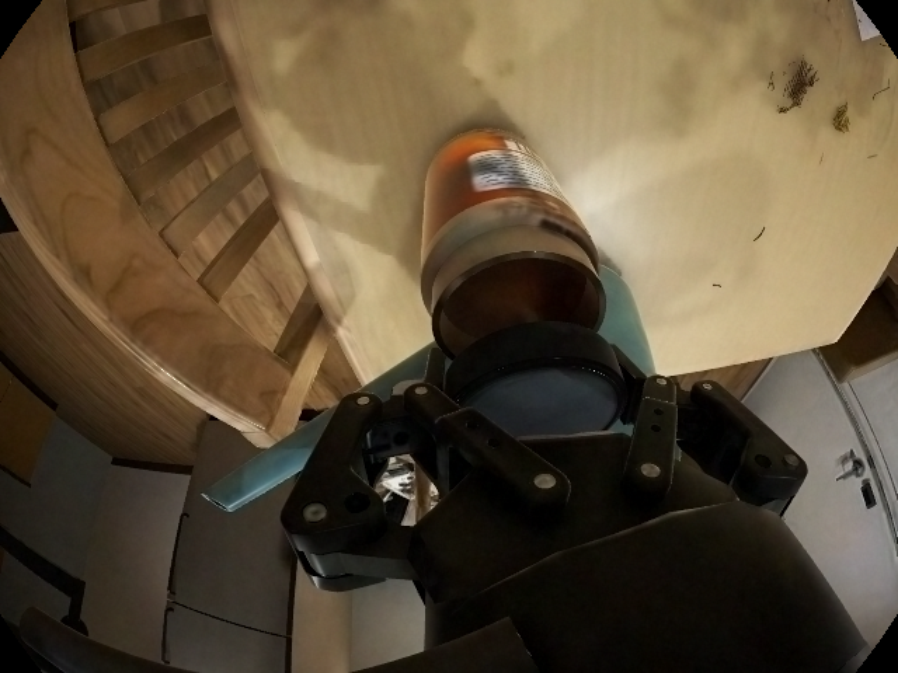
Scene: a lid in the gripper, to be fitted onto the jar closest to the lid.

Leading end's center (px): (531, 386)
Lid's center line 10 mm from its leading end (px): (535, 405)
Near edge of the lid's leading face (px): (518, 323)
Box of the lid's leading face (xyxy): [443, 320, 616, 431]
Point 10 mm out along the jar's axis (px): (525, 345)
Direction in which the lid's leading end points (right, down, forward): [0.00, -0.70, 0.71]
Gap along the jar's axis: 8.3 mm
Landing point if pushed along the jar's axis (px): (528, 370)
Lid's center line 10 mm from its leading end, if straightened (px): (535, 406)
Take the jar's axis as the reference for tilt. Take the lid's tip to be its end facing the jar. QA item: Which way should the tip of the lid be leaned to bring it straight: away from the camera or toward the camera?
The tip should be leaned 4° toward the camera.
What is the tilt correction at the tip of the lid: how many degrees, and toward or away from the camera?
4° toward the camera
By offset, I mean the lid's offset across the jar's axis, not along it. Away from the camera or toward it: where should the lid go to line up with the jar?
Toward it
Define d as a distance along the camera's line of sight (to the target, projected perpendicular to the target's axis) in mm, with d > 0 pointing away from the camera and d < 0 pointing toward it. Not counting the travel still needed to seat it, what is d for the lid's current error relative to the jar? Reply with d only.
29.8
